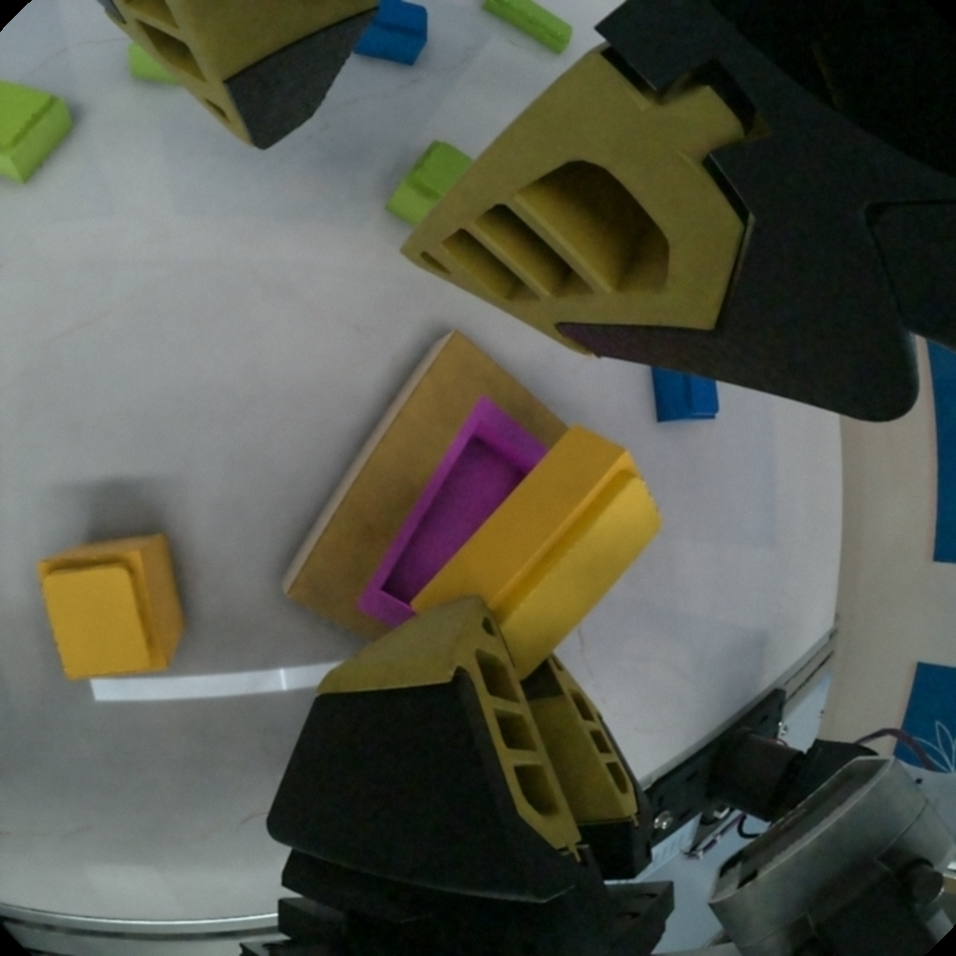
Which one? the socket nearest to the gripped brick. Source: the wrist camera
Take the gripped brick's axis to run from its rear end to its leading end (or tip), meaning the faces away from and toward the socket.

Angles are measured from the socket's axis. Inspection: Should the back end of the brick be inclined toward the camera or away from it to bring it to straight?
The back end should be inclined 10° toward the camera.
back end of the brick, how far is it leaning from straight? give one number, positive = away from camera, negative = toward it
+10°
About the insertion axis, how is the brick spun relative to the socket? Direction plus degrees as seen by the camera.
CW 4°
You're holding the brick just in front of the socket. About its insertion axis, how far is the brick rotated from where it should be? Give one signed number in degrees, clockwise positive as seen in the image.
+4°
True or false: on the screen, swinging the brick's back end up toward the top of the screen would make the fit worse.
False
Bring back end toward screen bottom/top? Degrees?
Toward screen top, 23°
